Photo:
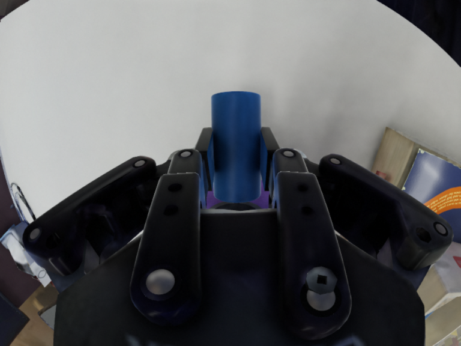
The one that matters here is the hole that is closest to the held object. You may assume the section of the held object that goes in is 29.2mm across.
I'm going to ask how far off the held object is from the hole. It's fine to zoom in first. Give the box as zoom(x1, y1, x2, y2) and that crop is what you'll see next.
zoom(120, 50, 340, 270)
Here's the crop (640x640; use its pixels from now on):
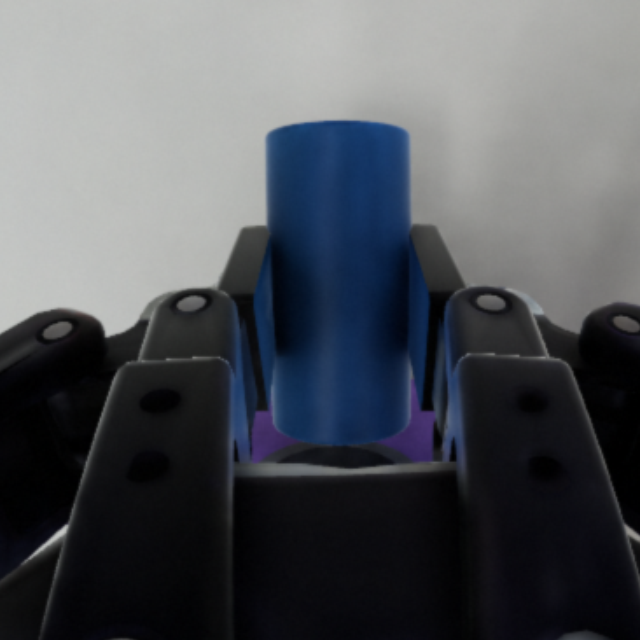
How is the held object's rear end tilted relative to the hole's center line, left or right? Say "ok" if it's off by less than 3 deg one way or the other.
ok
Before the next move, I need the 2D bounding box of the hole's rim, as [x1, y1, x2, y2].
[260, 446, 409, 532]
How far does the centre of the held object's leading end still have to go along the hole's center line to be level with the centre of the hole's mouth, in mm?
11.2 mm
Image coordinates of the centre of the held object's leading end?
[341, 422]
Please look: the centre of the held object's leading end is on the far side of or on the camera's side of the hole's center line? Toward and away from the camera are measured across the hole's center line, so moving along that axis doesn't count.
Far side
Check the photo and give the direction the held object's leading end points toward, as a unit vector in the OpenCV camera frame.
[0.02, 0.98, 0.21]
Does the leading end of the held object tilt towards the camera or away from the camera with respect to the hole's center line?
Towards
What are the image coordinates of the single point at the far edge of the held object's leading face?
[340, 403]
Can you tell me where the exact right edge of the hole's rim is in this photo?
[409, 483]
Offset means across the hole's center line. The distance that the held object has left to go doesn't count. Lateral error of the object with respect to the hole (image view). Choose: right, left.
Right
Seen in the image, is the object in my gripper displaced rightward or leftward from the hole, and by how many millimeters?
Rightward, 1.6 mm
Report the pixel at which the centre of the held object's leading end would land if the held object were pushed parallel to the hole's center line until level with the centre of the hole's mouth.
[342, 466]
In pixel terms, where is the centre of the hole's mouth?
[334, 485]
